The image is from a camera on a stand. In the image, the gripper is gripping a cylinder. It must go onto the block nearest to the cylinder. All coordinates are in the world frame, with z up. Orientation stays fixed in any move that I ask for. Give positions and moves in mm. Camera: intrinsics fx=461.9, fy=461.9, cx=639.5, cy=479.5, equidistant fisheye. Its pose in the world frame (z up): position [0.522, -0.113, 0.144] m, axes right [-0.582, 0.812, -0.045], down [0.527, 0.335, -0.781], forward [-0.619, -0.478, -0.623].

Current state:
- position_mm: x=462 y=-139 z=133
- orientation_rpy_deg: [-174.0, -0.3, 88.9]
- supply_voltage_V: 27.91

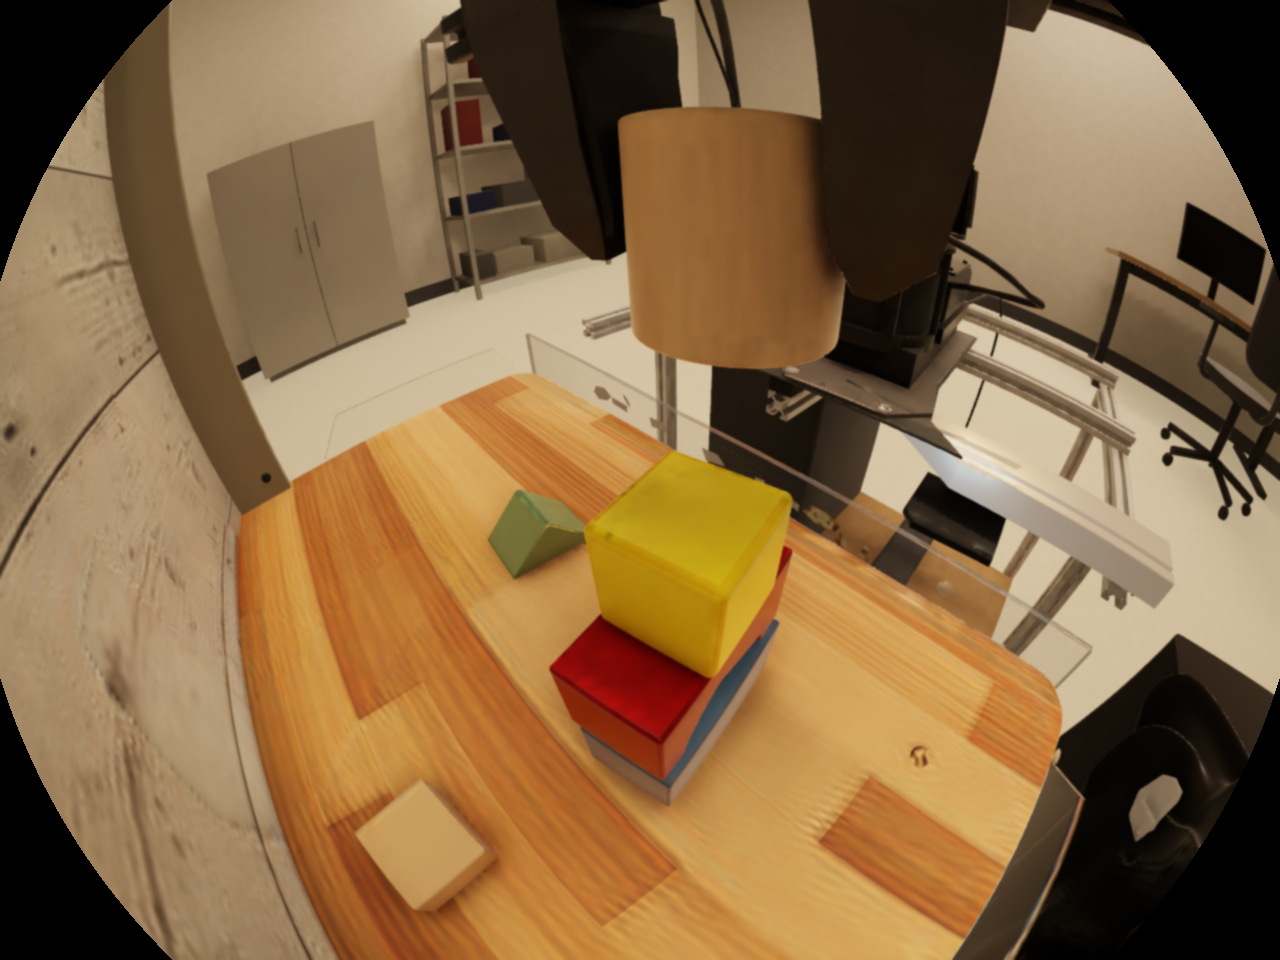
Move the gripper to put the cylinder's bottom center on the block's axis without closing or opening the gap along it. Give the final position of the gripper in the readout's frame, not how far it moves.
x=465 y=-143 z=133
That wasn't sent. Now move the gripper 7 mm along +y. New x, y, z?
x=462 y=-132 z=133
